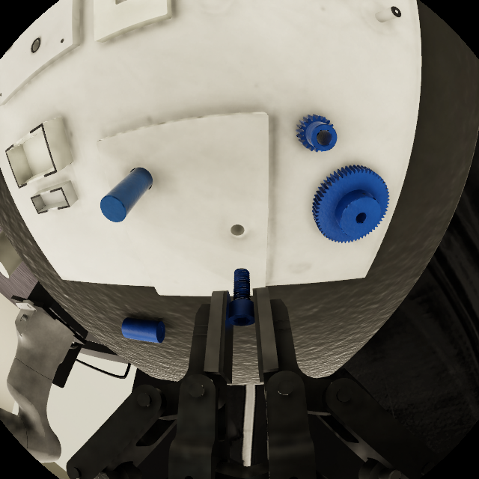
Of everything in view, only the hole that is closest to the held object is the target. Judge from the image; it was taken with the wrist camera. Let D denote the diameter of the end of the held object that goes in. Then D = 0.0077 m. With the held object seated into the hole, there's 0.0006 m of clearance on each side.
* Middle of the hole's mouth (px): (237, 230)
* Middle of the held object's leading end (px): (241, 272)
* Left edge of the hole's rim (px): (230, 230)
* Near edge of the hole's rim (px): (237, 224)
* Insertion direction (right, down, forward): [0.01, -0.63, 0.78]
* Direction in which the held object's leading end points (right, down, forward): [0.00, -0.68, 0.73]
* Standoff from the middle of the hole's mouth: 42.0 mm
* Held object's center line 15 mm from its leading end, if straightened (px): (241, 297)
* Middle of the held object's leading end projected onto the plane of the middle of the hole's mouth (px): (241, 224)
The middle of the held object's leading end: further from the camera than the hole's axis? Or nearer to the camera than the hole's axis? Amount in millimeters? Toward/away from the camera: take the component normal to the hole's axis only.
4.9 mm nearer
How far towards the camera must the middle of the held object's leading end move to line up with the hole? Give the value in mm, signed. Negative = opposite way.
-4.9
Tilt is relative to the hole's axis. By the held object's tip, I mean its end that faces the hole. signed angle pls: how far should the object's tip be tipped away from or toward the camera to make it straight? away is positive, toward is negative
+4°
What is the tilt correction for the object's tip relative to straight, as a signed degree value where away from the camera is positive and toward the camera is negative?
+4°
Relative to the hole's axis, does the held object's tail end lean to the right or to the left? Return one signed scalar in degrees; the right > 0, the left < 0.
0
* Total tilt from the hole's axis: 4°
